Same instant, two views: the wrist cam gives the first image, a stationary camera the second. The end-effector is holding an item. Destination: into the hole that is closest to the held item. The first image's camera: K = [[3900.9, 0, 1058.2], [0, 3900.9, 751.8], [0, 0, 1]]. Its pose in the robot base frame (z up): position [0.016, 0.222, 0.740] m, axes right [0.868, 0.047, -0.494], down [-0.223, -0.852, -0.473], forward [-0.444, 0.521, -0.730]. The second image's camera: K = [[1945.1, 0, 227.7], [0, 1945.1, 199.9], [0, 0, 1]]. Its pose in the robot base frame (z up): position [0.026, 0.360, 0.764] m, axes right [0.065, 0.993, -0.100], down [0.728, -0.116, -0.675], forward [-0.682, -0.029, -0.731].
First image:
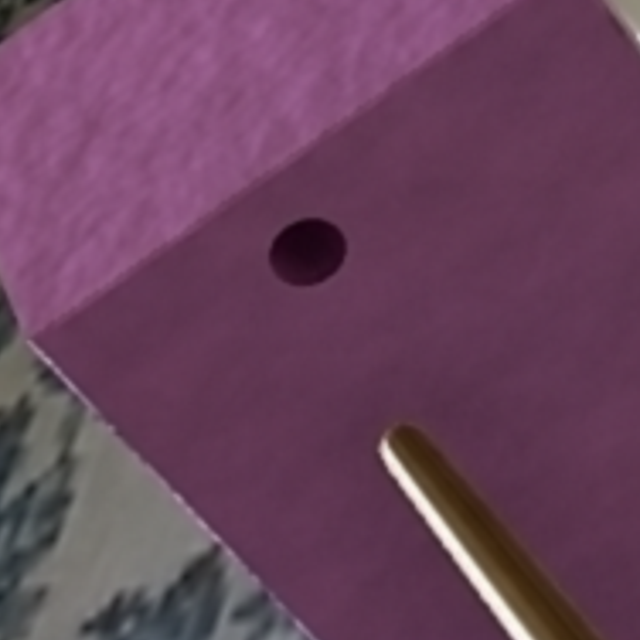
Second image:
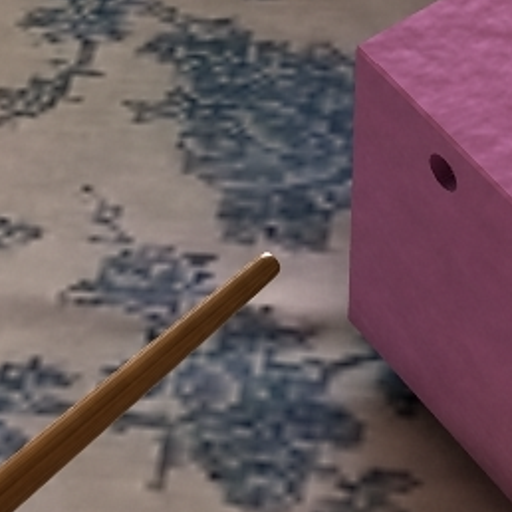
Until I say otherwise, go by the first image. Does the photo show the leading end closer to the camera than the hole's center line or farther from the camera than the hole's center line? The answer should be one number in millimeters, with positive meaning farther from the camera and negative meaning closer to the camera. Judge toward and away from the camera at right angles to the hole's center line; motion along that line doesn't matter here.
-3.0

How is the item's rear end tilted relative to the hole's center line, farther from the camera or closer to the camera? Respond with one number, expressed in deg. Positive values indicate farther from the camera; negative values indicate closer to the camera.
6

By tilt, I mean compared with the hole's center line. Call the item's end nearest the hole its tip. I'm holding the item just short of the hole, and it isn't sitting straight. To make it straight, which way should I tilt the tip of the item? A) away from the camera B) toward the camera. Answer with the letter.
A

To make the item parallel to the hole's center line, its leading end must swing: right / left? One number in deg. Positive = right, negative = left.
8

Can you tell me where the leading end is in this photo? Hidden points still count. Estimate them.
(397, 438)

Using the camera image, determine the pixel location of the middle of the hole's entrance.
(307, 252)

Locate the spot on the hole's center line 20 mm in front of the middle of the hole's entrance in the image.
(397, 425)

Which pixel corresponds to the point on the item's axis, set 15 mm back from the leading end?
(513, 584)

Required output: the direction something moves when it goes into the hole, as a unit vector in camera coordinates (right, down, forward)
[-0.40, -0.62, 0.67]

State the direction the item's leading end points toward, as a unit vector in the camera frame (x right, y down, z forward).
[-0.54, -0.61, 0.58]

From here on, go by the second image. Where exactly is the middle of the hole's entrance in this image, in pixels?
(443, 172)

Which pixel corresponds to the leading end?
(274, 260)

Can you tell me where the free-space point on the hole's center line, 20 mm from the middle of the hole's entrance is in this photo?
(307, 254)

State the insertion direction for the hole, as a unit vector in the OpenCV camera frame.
[0.82, -0.47, 0.32]

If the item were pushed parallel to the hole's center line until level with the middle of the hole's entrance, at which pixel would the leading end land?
(445, 158)

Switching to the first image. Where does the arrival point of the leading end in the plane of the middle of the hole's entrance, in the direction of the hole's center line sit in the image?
(285, 221)
